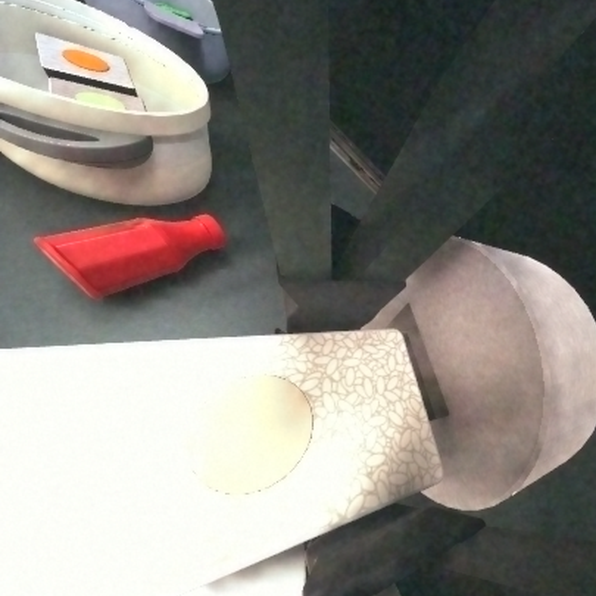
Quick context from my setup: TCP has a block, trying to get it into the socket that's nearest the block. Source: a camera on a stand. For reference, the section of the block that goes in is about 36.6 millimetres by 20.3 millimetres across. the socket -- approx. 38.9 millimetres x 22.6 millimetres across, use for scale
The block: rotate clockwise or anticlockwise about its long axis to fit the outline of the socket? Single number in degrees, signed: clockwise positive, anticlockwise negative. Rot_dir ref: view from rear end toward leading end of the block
-1
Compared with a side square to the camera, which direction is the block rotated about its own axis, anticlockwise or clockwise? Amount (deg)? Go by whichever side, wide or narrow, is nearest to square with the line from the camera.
5° anticlockwise
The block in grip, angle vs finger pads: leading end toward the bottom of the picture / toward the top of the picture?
Up
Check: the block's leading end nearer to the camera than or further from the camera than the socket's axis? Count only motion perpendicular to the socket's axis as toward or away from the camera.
Nearer
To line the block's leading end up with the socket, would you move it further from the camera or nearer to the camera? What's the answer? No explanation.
Further
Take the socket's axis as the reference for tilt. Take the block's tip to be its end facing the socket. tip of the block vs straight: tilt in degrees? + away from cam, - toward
-5°
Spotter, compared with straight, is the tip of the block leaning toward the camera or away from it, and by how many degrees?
Toward the camera, 5°
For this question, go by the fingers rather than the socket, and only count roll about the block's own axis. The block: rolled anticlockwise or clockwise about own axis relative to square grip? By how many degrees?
2° clockwise
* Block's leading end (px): [403, 401]
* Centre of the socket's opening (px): [408, 365]
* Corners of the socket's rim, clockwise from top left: [408, 301], [450, 415], [407, 427], [380, 332]
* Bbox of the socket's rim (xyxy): [380, 301, 450, 427]
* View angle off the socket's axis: 54°
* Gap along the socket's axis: 12 mm
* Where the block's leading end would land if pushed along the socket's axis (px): [434, 395]
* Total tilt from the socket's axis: 5°
